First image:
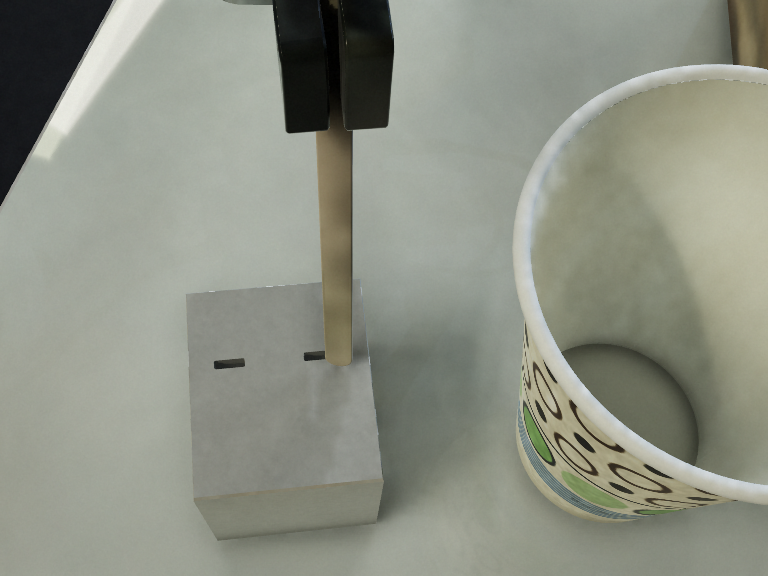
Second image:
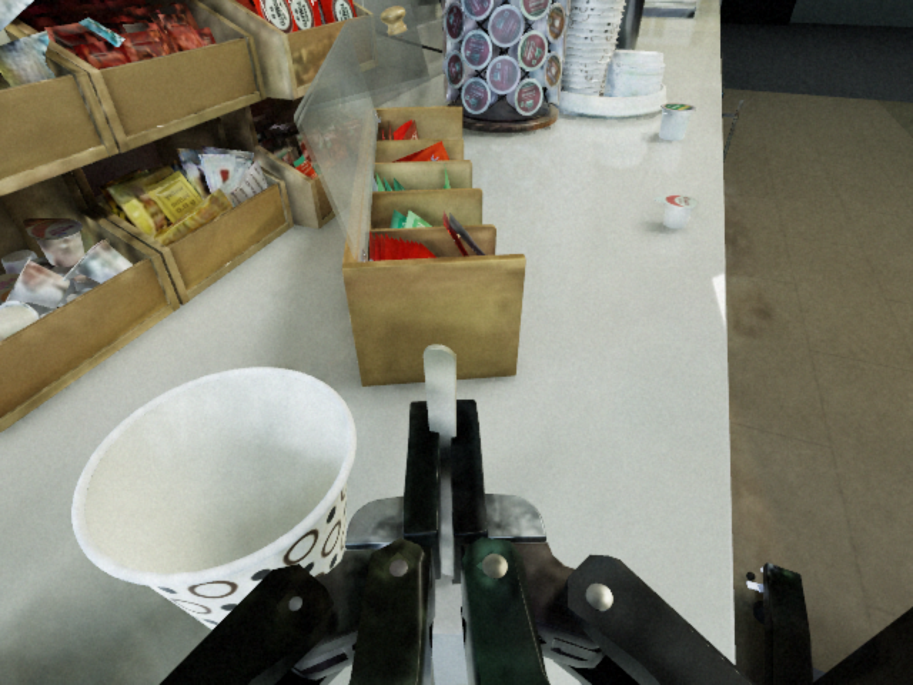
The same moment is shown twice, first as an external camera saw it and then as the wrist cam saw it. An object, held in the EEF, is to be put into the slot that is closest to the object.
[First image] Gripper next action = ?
Swing the object's rear end 11 degrees towards the camera, pivoting on its leading end. Turn it 15 degrees counterclockwise, as seen from its rear end. Move the object 4.7 mm left and 2.5 mm away from the camera. Then slide it straight in.

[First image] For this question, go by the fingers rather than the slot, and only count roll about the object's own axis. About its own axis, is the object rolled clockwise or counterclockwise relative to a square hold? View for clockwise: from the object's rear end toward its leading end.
clockwise
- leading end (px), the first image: [338, 364]
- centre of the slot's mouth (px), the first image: [318, 355]
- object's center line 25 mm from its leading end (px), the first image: [337, 304]
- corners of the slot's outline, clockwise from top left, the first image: [303, 352], [333, 349], [334, 358], [304, 361]
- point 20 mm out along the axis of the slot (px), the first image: [317, 323]
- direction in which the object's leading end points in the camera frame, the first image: [-0.03, 0.57, 0.82]
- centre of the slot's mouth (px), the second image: [460, 581]
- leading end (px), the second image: [449, 573]
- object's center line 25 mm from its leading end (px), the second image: [448, 552]
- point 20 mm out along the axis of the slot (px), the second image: [460, 554]
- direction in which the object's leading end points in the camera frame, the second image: [0.00, 0.65, 0.76]
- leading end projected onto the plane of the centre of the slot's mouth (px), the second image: [449, 574]
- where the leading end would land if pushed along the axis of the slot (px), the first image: [338, 364]
